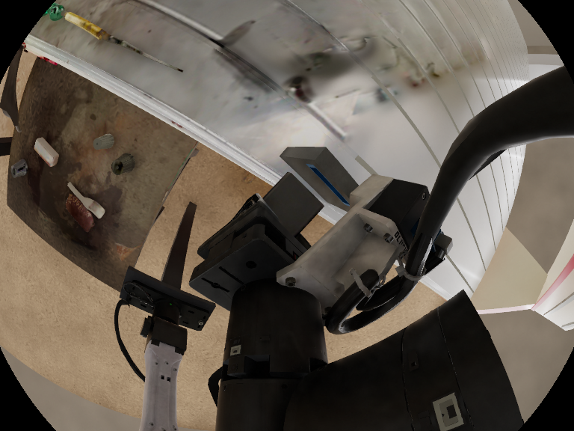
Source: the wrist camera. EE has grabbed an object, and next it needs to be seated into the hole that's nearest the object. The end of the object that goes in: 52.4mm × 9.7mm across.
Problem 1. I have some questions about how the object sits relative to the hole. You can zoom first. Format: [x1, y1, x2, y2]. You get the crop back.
[250, 110, 380, 240]
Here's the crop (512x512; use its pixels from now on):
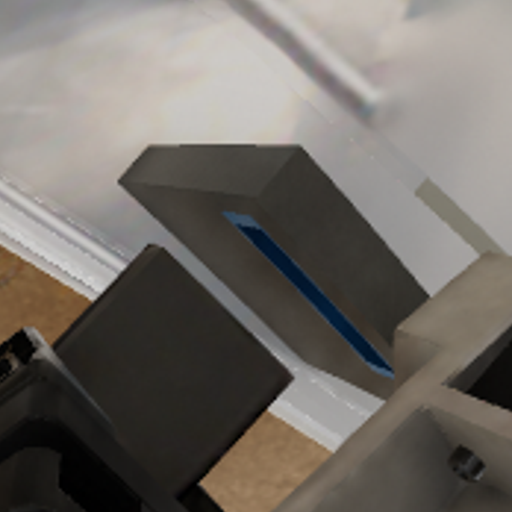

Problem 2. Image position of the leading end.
[225, 311]

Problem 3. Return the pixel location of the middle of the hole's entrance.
[319, 300]

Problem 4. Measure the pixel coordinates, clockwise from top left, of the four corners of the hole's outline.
[234, 223], [261, 229], [396, 374], [366, 361]

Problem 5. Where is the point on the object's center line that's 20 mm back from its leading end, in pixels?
[174, 370]

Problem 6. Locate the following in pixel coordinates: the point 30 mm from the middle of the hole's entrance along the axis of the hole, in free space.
[246, 390]

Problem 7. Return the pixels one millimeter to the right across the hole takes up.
3.9

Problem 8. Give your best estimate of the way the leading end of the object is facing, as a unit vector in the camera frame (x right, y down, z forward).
[0.65, -0.76, -0.01]

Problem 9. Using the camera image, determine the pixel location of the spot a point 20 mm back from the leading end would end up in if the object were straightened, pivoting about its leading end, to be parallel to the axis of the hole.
[175, 371]

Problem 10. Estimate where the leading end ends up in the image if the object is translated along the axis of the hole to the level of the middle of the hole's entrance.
[269, 259]

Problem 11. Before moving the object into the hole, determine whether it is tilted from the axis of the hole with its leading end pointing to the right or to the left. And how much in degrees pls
1° right

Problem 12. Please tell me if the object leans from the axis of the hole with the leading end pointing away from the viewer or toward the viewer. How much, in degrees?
0°

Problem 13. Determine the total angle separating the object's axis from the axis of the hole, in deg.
1
